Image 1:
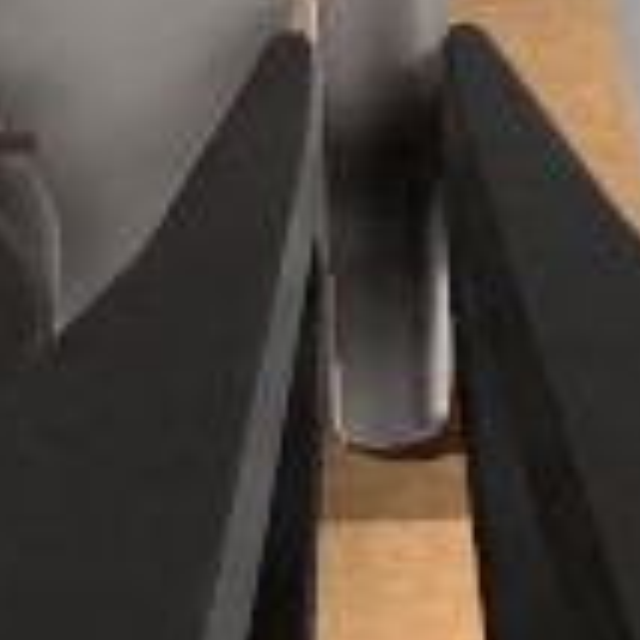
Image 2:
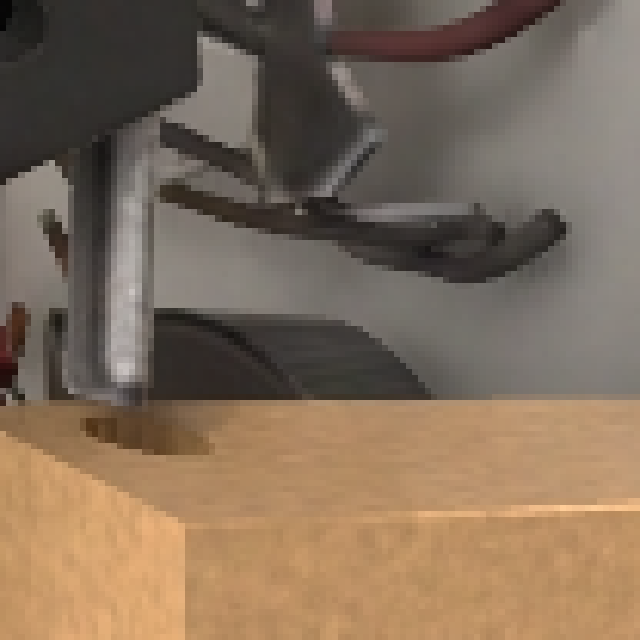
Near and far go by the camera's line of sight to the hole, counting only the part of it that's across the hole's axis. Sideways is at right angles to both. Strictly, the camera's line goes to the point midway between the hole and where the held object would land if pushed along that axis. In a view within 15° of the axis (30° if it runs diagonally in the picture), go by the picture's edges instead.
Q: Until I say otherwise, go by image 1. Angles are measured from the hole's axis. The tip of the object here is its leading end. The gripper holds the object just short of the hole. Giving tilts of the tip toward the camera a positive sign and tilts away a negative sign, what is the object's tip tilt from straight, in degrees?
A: +2.7°
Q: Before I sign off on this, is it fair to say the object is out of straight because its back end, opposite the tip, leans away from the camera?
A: Yes
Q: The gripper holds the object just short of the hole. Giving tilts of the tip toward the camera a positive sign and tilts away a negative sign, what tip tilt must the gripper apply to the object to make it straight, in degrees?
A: -2.7°
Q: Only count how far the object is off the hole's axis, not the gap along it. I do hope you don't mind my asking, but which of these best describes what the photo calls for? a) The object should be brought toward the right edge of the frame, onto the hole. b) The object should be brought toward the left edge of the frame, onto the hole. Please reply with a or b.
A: a
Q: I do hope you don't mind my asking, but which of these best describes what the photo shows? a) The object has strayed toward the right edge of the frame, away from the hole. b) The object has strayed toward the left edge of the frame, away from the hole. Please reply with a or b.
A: b
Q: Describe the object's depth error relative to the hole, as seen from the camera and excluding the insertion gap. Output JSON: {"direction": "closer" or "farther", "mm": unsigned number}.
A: {"direction": "closer", "mm": 3}
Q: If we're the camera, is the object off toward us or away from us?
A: toward us
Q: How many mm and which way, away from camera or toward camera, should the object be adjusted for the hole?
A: 3 mm away from the camera.
